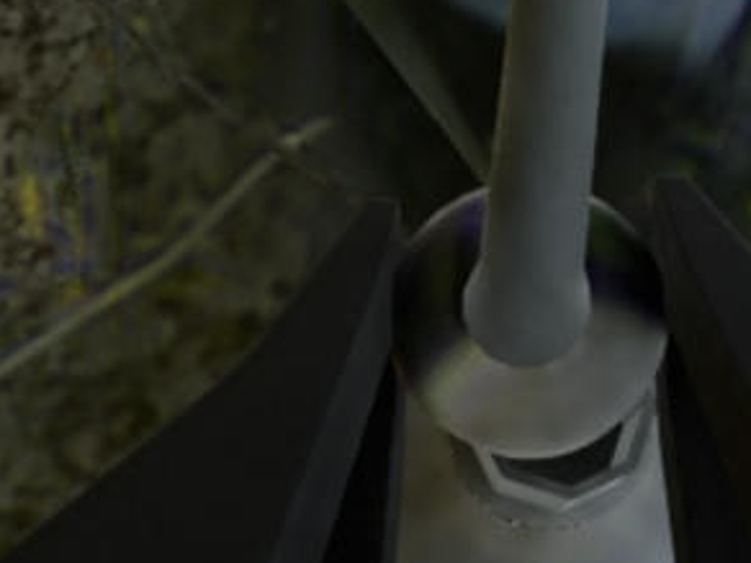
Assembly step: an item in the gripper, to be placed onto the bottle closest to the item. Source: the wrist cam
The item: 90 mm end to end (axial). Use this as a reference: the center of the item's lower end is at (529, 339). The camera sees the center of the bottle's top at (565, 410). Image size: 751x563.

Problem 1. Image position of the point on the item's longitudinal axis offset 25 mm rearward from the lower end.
(526, 305)

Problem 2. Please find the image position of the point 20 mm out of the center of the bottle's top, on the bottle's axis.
(589, 373)

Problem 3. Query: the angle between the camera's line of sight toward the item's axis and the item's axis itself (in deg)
7

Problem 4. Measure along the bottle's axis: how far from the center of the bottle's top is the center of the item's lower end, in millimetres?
Can't tell exactly when looking along the axis: probably 0 to 14 mm. A look from the side would settle it.

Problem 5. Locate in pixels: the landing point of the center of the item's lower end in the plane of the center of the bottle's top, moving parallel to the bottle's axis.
(524, 354)

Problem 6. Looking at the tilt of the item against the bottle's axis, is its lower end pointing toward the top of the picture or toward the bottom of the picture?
up

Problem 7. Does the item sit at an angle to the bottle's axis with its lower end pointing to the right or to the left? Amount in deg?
5° right

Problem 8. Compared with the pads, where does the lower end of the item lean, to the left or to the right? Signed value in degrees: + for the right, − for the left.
+1

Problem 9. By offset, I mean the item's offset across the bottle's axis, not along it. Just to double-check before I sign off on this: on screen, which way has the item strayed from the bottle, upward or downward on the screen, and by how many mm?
Upward, 6 mm

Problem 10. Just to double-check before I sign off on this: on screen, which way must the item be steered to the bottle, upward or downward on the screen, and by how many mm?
Downward, 6 mm
